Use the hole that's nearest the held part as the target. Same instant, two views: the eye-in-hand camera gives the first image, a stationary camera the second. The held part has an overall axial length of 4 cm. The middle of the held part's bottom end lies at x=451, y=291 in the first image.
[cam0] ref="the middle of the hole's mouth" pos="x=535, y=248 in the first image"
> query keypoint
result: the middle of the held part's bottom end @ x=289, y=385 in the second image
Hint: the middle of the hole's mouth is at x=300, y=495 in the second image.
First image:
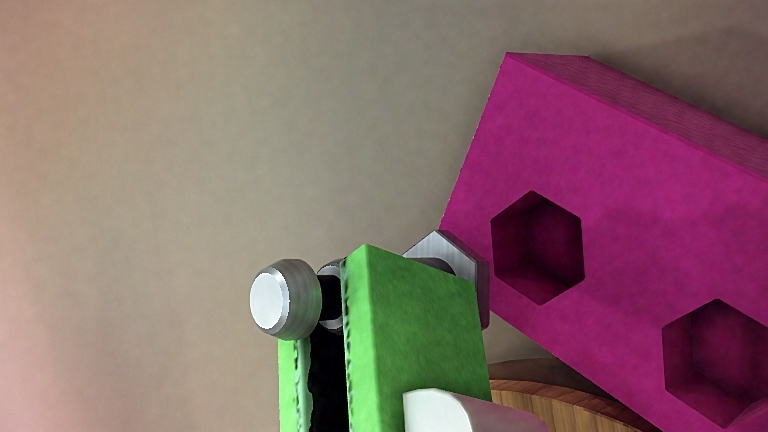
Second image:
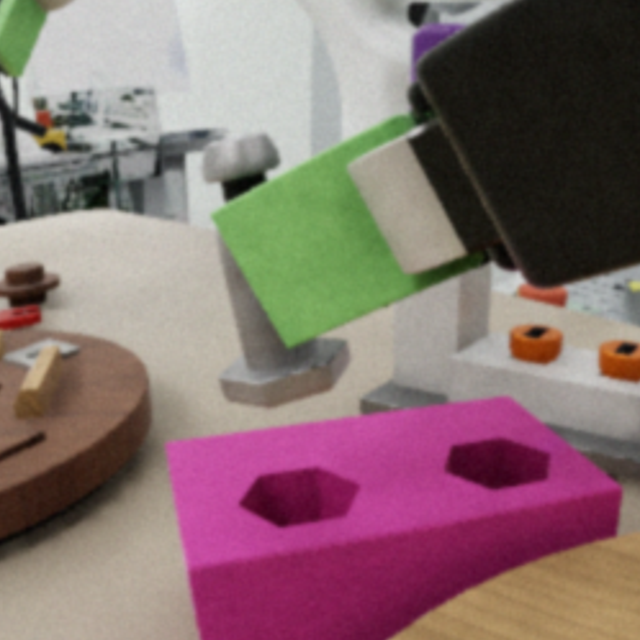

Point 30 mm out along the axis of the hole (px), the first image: x=447, y=276
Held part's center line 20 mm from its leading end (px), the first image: x=369, y=295
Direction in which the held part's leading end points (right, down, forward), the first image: [0.72, 0.03, 0.69]
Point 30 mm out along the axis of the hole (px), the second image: x=290, y=335
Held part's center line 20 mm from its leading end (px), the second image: x=261, y=265
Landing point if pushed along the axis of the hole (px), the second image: x=298, y=511
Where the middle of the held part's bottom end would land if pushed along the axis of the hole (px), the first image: x=518, y=268
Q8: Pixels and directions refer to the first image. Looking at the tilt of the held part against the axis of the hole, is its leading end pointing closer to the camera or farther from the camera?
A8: Closer
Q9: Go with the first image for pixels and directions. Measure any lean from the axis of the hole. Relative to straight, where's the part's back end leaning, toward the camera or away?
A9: It's leaning away from the camera.
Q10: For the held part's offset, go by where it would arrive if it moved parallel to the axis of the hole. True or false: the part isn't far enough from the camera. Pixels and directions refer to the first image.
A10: False
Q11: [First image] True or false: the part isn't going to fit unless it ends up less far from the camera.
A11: True
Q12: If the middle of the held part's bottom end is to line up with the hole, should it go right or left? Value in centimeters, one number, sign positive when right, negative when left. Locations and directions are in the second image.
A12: 0.1
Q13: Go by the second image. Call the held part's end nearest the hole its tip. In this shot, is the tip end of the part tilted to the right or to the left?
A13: It's tilted to the right.
